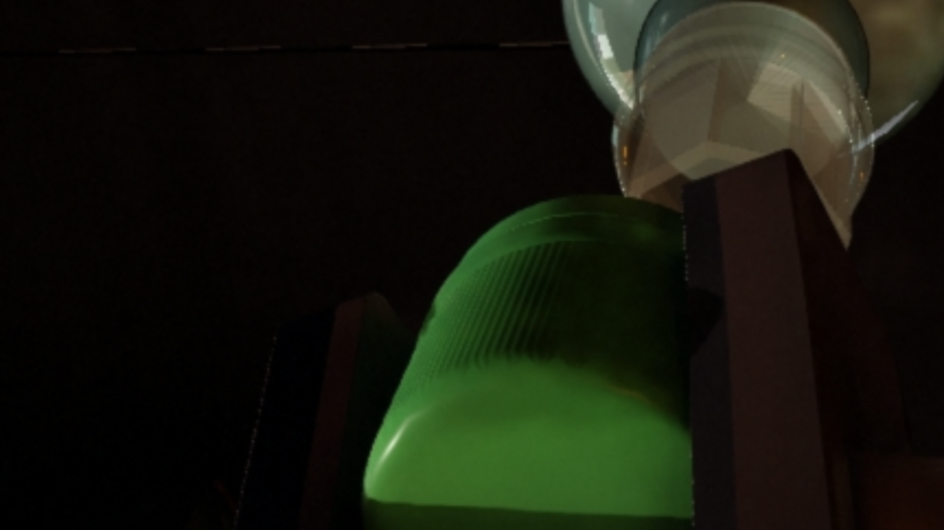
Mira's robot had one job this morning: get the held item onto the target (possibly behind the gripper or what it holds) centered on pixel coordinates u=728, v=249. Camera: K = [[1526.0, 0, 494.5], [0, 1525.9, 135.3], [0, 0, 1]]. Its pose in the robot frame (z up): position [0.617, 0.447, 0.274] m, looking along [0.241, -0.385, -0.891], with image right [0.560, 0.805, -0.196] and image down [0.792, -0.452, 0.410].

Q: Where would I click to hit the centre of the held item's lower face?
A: (608,347)
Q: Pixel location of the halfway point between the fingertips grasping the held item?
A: (587,321)
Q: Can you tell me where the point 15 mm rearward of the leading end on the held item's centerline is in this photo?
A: (578,470)
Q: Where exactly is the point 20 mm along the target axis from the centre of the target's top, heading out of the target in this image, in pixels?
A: (712,378)
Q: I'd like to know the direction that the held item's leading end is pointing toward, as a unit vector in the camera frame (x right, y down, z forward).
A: [0.19, -0.40, 0.90]
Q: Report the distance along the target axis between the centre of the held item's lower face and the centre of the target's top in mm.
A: 22.9 mm
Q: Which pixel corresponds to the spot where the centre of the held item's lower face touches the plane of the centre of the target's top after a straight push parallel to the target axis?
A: (643,204)
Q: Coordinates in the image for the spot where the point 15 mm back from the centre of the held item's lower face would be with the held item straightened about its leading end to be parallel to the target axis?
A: (578,473)
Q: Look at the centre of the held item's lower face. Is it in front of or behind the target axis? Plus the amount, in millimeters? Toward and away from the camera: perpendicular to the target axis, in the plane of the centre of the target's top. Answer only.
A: 2.8 mm in front
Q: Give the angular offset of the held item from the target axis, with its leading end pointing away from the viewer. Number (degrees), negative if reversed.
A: +1
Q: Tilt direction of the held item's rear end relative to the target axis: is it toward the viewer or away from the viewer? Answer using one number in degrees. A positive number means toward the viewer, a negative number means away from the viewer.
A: +1
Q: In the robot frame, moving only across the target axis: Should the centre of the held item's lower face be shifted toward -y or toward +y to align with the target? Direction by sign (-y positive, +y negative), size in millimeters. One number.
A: -4.1
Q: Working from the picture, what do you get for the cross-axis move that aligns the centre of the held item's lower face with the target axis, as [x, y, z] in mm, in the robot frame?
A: [7.2, 4.1, 0.0]
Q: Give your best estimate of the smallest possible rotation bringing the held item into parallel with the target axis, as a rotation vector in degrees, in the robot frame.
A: [1, 1, 0]
